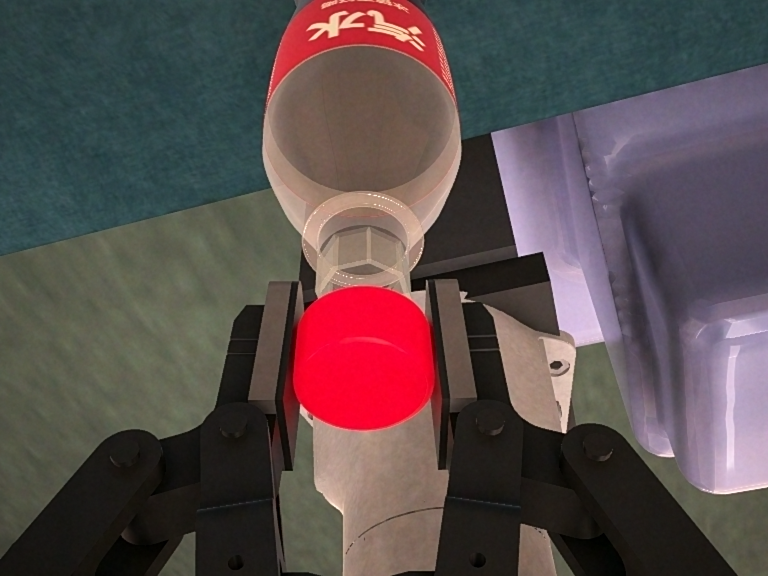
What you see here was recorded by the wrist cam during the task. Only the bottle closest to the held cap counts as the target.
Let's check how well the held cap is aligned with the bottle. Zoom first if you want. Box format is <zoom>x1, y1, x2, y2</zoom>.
<zoom>240, 140, 530, 430</zoom>
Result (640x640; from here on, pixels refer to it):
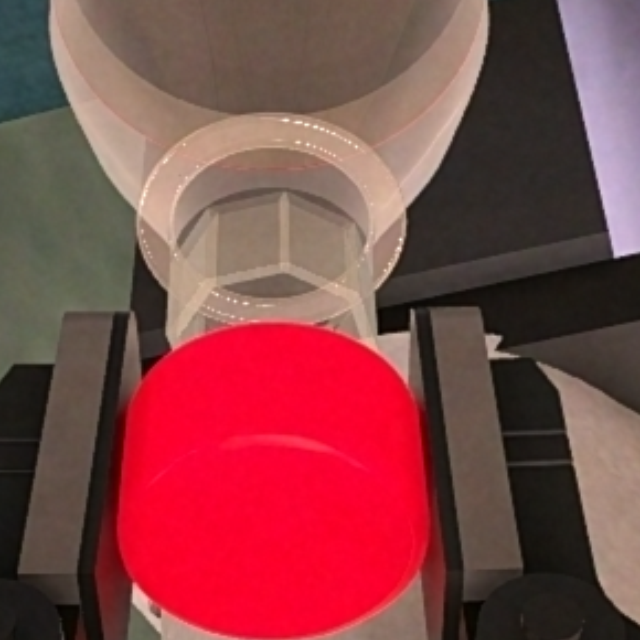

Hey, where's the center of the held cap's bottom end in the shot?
[272, 424]

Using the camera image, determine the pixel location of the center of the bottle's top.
[272, 343]

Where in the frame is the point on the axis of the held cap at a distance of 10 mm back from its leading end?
[273, 497]

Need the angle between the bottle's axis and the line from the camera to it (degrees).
42

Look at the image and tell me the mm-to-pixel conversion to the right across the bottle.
8.8

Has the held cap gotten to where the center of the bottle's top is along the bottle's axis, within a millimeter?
no

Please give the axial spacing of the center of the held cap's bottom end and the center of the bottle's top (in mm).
22.4

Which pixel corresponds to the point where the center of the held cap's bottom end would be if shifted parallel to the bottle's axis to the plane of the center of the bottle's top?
[273, 280]

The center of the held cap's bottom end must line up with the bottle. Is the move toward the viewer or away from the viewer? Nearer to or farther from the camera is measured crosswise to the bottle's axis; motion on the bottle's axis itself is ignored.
away

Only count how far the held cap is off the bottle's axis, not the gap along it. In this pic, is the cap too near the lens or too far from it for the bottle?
Too near
